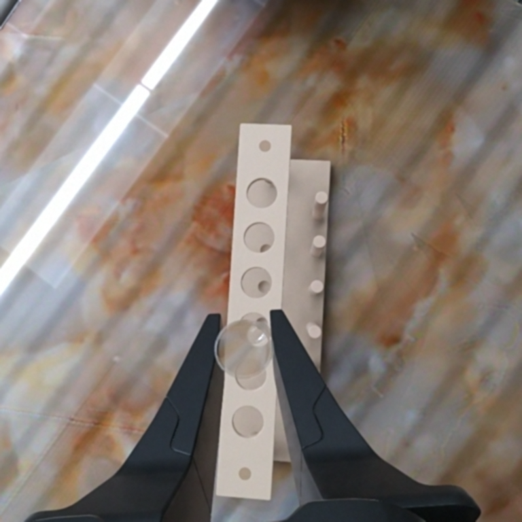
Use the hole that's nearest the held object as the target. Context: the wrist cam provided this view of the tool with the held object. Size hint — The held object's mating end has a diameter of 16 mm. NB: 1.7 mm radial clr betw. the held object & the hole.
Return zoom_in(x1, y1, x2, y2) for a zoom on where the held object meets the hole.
zoom_in(220, 270, 320, 370)
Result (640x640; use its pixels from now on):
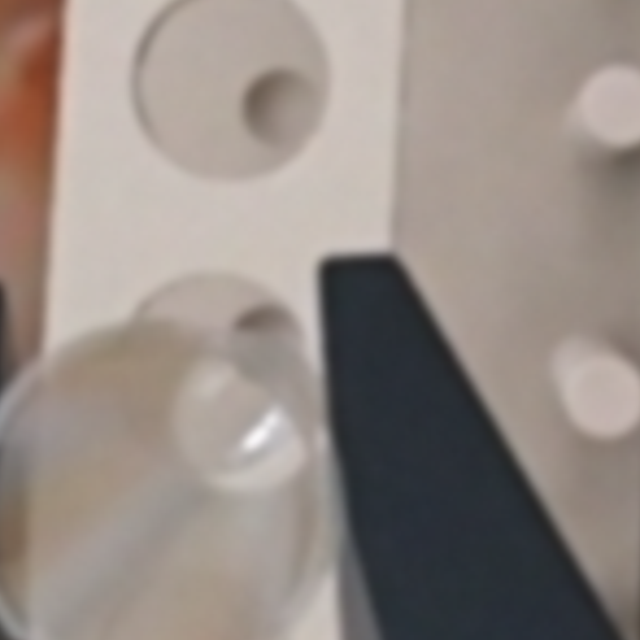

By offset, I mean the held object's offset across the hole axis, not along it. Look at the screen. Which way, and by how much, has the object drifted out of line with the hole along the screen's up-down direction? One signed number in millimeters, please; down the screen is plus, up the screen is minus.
+3.7 mm

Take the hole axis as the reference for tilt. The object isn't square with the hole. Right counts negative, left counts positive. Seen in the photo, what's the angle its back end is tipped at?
-3°

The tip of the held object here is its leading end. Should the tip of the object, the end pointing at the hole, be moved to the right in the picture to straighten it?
Yes

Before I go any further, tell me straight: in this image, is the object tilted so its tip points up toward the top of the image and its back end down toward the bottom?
No

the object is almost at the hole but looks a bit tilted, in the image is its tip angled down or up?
its tip is angled down.

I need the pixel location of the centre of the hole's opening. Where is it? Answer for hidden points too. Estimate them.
[214, 375]

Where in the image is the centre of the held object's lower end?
[246, 415]

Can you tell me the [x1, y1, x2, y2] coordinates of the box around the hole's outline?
[115, 275, 314, 476]

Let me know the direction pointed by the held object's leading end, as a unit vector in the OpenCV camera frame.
[0.02, 0.12, 0.99]

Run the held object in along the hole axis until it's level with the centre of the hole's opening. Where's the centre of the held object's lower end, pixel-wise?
[248, 413]
